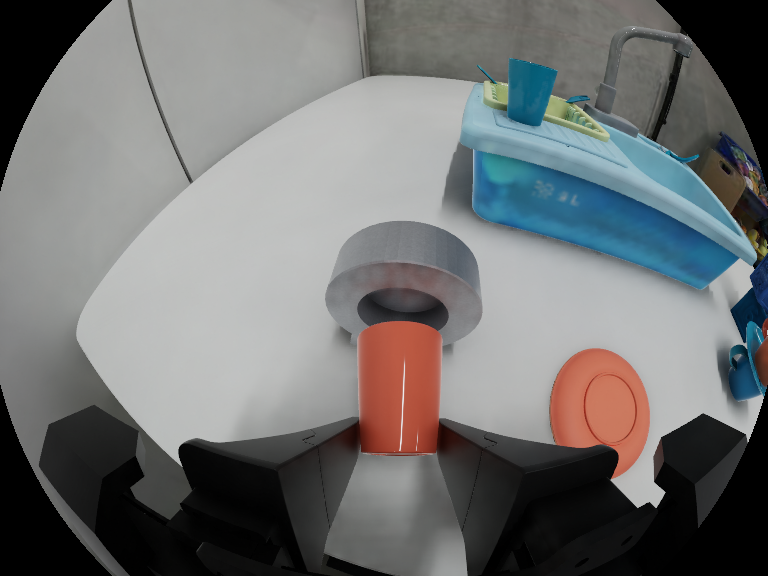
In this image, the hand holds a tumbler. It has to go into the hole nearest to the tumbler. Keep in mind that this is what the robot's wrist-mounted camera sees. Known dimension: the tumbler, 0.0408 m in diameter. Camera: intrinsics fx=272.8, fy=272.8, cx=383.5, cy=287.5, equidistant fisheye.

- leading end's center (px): (399, 342)
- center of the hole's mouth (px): (402, 315)
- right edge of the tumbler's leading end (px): (441, 342)
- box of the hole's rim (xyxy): [357, 287, 448, 337]
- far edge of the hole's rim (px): (400, 336)
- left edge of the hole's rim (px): (357, 310)
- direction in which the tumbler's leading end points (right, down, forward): [0.03, -0.79, 0.61]
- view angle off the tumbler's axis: 64 degrees
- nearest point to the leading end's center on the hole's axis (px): (400, 338)
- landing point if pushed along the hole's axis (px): (402, 319)
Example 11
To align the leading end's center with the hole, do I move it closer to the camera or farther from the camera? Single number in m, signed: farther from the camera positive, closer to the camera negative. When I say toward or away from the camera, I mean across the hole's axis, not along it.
-0.0038
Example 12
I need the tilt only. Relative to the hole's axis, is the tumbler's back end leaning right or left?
right
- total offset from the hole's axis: 0.0038 m
